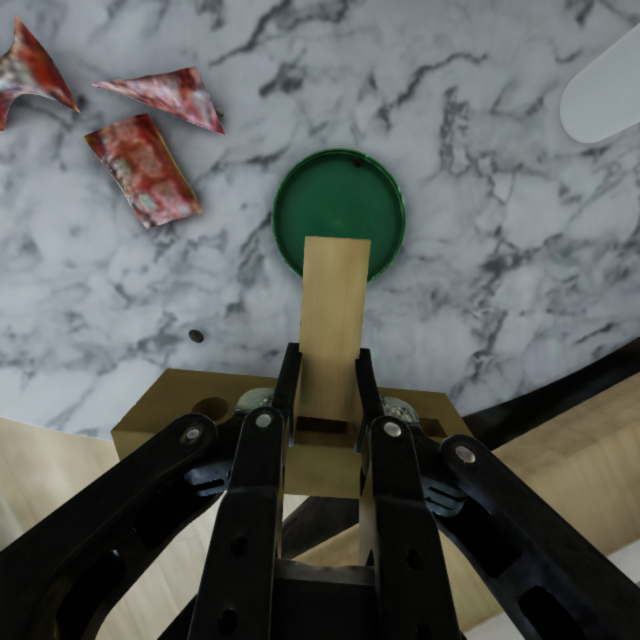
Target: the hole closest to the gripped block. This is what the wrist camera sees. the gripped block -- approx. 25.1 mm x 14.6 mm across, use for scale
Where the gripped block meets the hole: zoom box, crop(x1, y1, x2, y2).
crop(190, 200, 450, 460)
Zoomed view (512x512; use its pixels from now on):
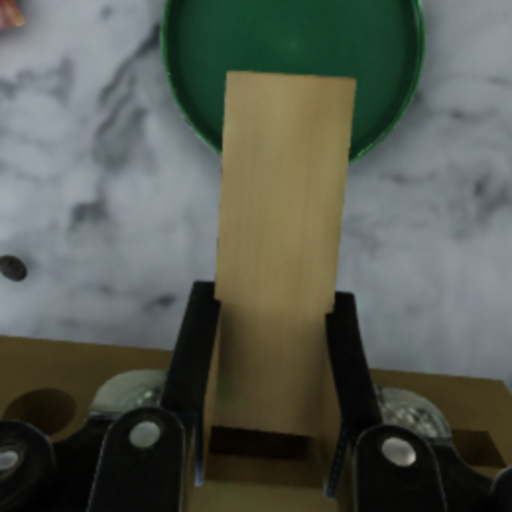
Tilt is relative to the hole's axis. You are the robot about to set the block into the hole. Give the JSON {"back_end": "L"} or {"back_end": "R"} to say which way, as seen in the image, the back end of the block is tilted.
{"back_end": "L"}
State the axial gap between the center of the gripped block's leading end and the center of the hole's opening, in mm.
4 mm
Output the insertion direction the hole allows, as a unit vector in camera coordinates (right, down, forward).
[-0.12, 0.90, 0.42]
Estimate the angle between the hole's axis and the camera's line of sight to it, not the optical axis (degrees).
45°
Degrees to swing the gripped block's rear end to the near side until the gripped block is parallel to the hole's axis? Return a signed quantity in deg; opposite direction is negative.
+14
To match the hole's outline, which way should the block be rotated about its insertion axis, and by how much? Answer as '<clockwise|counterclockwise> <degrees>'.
counterclockwise 7
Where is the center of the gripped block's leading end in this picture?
(265, 414)
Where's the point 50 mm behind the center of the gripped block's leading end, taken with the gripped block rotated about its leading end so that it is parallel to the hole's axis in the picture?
(297, 219)
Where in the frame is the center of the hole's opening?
(263, 430)
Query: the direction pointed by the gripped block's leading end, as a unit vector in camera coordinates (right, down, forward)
[-0.07, 0.98, 0.18]
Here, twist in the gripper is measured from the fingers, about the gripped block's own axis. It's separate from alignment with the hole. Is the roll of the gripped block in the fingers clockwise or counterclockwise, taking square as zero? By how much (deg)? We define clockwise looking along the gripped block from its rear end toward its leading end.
Clockwise, 4°
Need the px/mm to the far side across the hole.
3.2
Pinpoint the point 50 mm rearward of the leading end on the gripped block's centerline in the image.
(281, 202)
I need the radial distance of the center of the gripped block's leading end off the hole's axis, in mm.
1 mm
